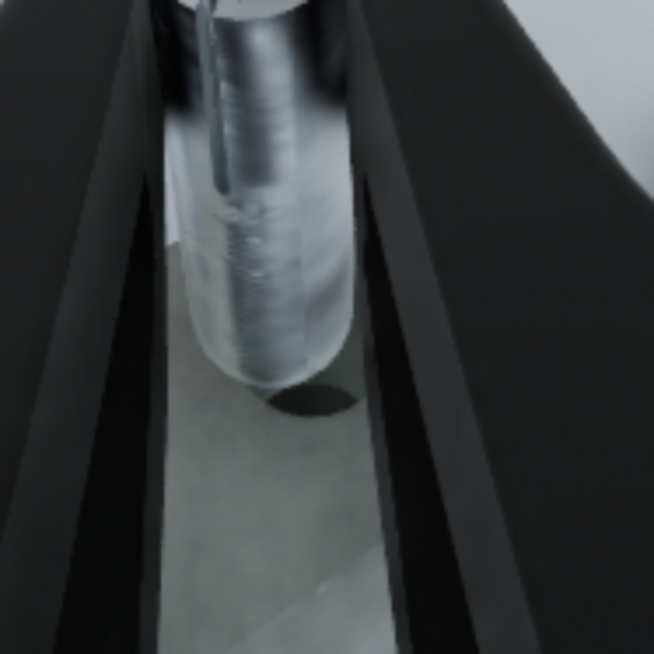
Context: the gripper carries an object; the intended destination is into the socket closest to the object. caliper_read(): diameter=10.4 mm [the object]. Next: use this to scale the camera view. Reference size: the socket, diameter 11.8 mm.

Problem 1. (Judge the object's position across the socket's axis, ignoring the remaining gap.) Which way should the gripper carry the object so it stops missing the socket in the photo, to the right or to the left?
It should carry it to the right.

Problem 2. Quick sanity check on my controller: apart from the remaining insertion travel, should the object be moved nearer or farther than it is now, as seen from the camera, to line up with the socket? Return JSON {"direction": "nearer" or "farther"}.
{"direction": "farther"}
